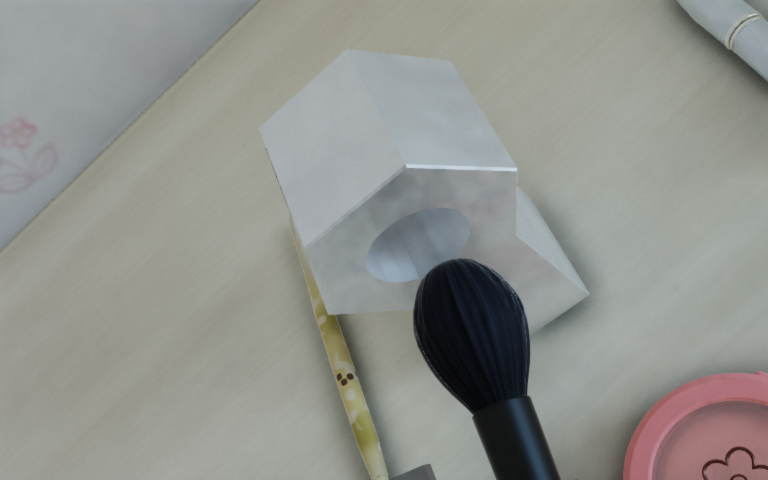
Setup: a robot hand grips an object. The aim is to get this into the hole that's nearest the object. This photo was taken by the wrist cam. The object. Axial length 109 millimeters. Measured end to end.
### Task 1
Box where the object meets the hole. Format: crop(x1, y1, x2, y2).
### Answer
crop(260, 110, 630, 480)
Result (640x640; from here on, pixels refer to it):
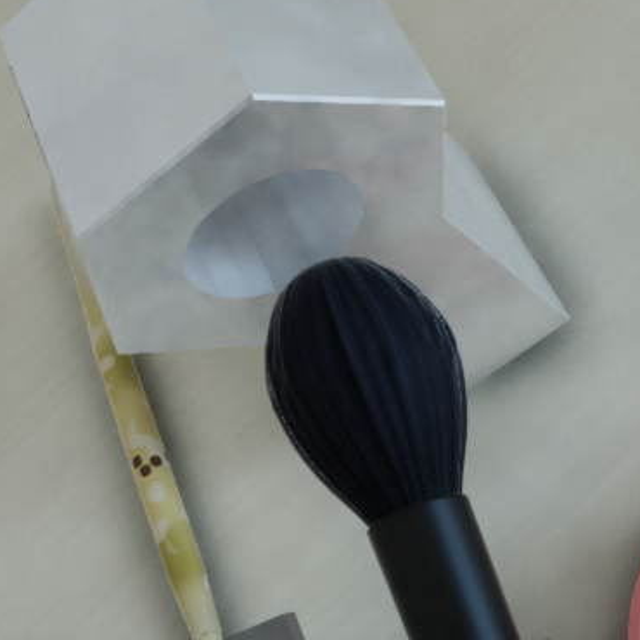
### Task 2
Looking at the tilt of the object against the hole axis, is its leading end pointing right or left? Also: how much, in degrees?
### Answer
right, 5°
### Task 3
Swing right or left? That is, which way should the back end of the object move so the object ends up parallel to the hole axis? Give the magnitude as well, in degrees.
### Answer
right, 5°
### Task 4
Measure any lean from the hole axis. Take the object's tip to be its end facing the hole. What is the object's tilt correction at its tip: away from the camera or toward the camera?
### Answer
The tip needs 11° away from the camera.
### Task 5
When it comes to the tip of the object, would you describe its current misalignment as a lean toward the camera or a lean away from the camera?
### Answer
Toward
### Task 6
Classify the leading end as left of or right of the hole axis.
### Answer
right
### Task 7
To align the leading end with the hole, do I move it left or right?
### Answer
left
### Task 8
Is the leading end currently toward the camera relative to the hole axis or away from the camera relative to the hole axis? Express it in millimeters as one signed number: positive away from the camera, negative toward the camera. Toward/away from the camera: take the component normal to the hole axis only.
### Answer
5.6
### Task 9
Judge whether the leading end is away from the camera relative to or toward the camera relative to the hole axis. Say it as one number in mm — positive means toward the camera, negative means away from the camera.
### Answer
-5.6
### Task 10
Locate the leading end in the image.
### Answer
(321, 267)
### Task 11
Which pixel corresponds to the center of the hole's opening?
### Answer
(275, 236)
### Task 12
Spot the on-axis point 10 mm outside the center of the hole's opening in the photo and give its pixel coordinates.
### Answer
(301, 289)
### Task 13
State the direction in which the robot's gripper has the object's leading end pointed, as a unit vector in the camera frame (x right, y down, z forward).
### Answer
[-0.31, -0.86, 0.40]
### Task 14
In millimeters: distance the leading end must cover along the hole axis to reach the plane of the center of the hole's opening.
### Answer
4.8 mm
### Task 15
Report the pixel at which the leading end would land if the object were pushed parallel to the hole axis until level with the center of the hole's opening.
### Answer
(309, 242)
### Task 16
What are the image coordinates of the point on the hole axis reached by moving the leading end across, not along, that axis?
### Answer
(287, 261)
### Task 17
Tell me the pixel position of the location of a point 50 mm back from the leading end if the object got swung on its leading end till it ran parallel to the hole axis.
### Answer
(474, 569)
